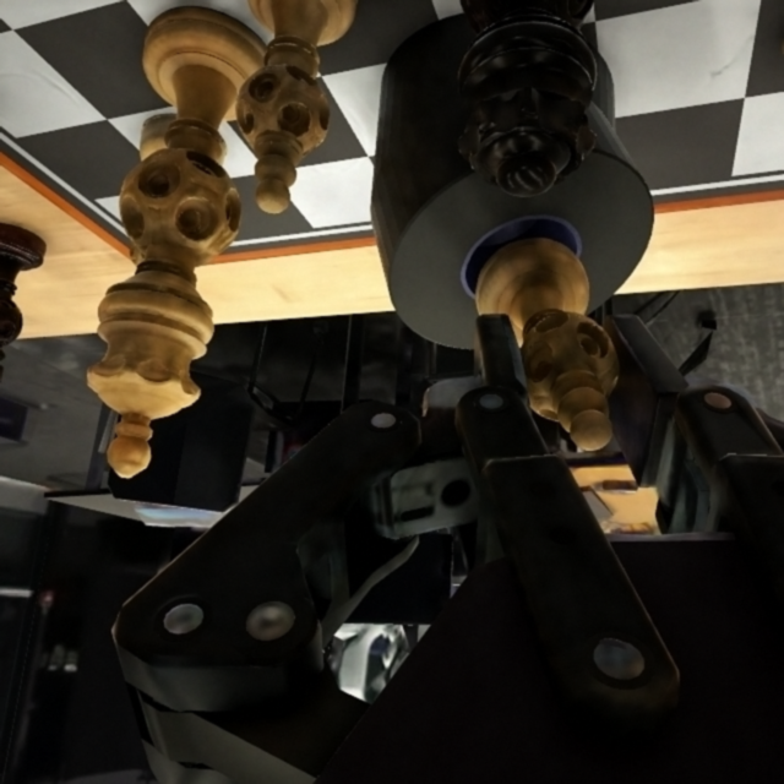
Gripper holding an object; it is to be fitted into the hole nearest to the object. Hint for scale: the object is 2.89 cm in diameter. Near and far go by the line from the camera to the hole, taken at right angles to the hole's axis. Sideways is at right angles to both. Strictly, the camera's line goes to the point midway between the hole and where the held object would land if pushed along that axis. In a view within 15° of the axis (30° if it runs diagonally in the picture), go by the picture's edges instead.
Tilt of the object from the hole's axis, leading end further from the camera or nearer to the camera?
further

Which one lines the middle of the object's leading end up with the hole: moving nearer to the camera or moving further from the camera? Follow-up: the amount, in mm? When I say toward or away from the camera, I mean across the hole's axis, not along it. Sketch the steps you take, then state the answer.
Leading end at [529, 289], hole at [521, 263]
Gap along the axis ≈ 8.9 mm
Pushed straight in, it lands at [519, 265]
Its miss has a component of 1.1 px further from the camera
Scale that way ≈ 2.45 px/mm
Offset = 1.1 / 2.45 = 0.4 mm
So: nearer, 0.4 mm

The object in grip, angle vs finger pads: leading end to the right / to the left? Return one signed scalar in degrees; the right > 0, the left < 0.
-1

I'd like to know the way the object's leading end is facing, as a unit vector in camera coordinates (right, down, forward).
[0.00, -0.52, 0.86]

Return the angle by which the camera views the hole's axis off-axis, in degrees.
49 degrees

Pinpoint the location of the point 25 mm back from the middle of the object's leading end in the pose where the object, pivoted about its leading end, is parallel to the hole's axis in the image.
[559, 362]
